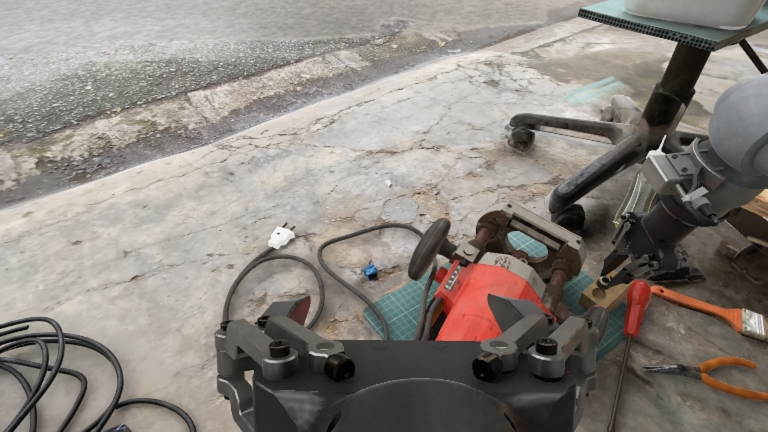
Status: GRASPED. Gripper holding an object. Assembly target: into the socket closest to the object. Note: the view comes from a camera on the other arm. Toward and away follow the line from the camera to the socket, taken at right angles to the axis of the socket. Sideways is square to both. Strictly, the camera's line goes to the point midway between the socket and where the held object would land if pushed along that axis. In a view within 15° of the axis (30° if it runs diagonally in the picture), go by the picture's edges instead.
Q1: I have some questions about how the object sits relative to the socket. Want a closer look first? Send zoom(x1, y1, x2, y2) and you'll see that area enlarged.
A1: zoom(570, 230, 670, 330)
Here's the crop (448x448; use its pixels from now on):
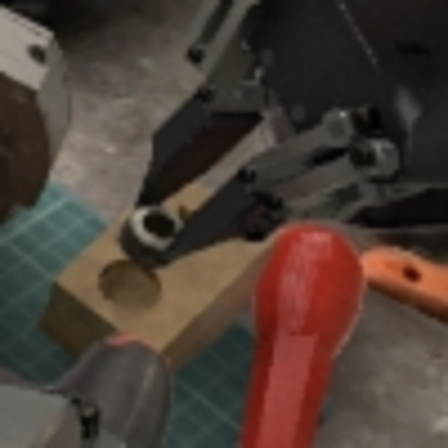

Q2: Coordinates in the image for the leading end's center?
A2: (147,244)

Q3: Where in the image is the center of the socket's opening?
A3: (130,284)

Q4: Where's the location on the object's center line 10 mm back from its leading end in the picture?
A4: (156,230)

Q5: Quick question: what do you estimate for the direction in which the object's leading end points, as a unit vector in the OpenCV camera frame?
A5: [0.10, 0.62, 0.78]

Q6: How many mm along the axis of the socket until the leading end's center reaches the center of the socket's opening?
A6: Unclear at this size: probably 0 to 42 mm. A closer look would settle it.

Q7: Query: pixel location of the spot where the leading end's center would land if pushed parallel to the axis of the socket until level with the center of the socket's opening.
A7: (138,282)
